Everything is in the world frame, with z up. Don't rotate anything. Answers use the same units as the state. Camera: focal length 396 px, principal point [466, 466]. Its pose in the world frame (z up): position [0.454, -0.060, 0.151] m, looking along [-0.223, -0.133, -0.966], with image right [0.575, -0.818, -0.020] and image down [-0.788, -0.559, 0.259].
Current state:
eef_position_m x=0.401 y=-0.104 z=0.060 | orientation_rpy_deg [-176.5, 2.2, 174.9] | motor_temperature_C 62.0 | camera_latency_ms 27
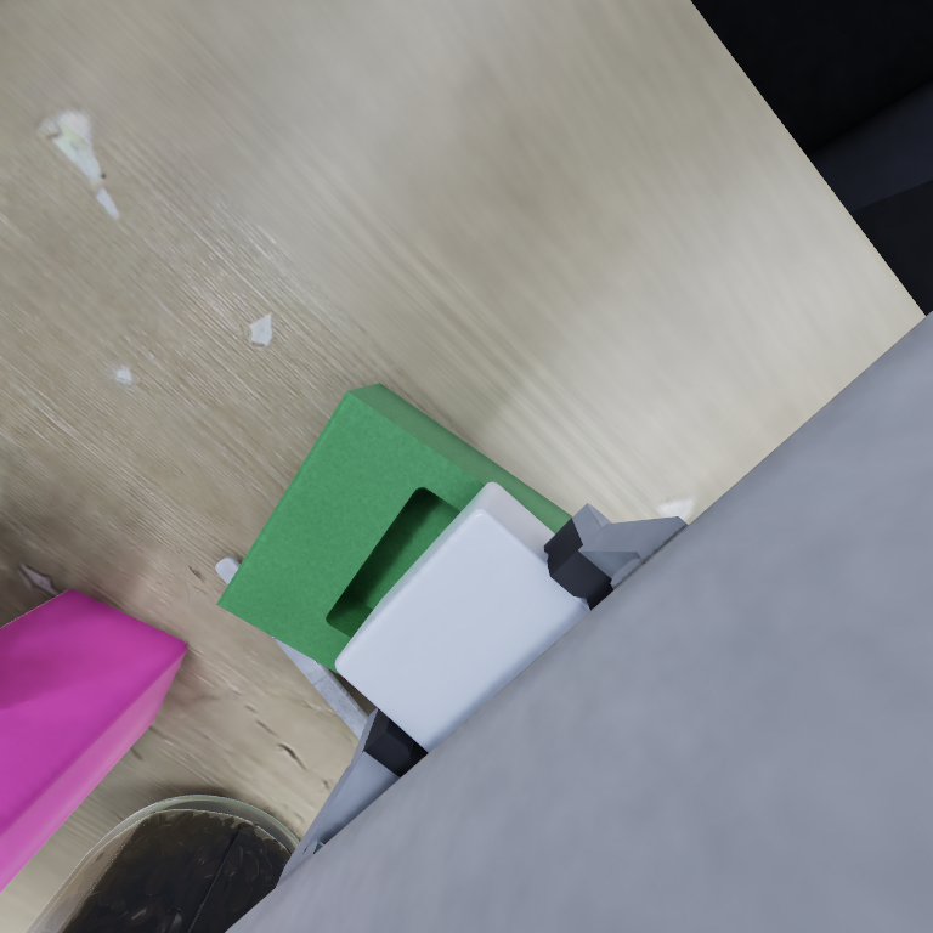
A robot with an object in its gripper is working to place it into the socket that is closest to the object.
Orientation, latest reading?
[-176.5, 2.2, 174.9]
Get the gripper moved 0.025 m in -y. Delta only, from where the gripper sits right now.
x=0.000 y=-0.025 z=0.000
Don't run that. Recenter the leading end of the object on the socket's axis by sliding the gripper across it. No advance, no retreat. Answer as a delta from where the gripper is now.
x=-0.013 y=0.012 z=0.000
